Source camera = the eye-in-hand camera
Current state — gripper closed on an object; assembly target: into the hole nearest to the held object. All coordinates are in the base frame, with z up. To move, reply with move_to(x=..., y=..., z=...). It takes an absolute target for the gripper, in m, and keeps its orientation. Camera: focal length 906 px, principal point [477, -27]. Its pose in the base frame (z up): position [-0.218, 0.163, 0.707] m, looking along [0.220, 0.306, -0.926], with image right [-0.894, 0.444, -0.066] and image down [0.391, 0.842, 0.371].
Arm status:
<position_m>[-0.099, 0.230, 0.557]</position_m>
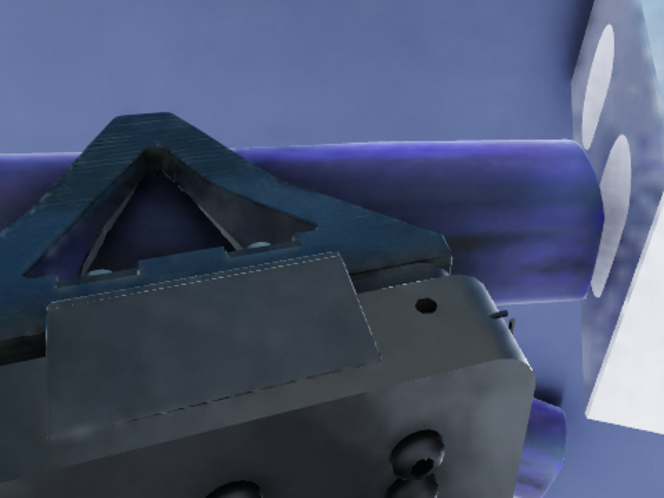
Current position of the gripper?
[-0.099, 0.230, 0.557]
